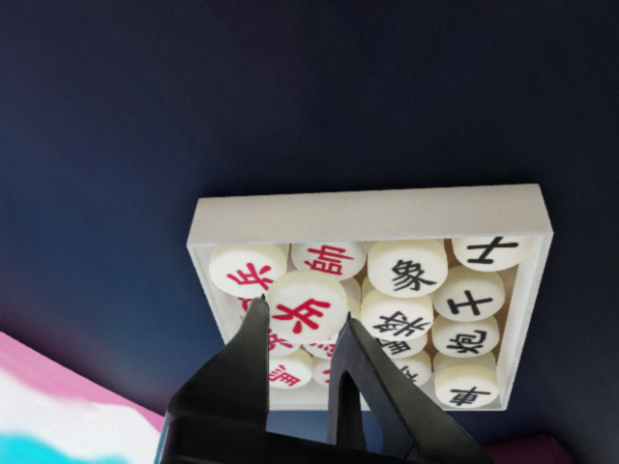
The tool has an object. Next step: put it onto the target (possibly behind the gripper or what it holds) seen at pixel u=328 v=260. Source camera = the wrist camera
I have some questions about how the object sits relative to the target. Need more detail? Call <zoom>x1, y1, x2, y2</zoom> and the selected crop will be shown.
<zoom>210, 160, 410, 360</zoom>
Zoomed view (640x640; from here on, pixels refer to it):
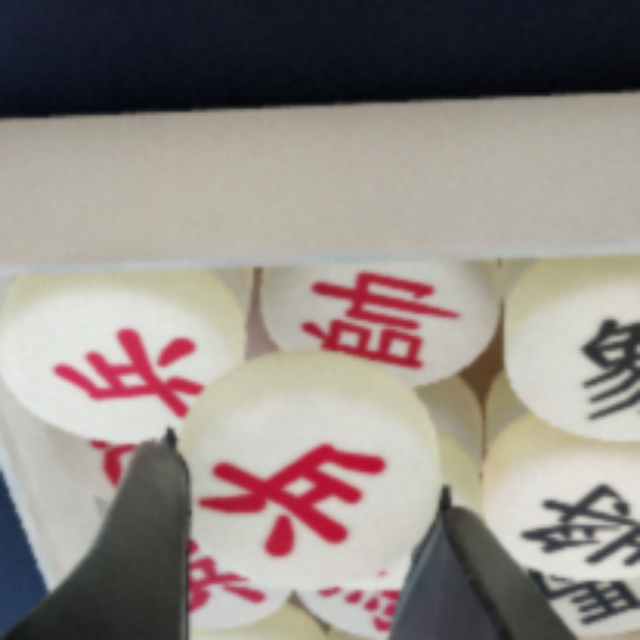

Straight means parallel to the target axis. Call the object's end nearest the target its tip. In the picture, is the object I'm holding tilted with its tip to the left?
Yes

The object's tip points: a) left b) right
a

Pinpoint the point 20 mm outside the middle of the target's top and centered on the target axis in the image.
(371, 470)

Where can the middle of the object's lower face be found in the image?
(307, 441)

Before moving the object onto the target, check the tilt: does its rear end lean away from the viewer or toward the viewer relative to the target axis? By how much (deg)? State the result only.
toward, 11°

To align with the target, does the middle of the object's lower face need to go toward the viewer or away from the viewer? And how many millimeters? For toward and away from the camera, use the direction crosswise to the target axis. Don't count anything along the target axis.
away, 2.1 mm

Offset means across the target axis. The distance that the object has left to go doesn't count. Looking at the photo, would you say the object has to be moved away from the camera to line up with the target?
Yes

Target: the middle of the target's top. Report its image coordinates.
(379, 321)

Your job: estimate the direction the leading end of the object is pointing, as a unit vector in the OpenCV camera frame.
[-0.01, -0.58, 0.81]

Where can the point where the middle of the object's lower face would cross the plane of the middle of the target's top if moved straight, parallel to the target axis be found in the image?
(317, 304)

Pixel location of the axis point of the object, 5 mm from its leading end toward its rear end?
(307, 474)
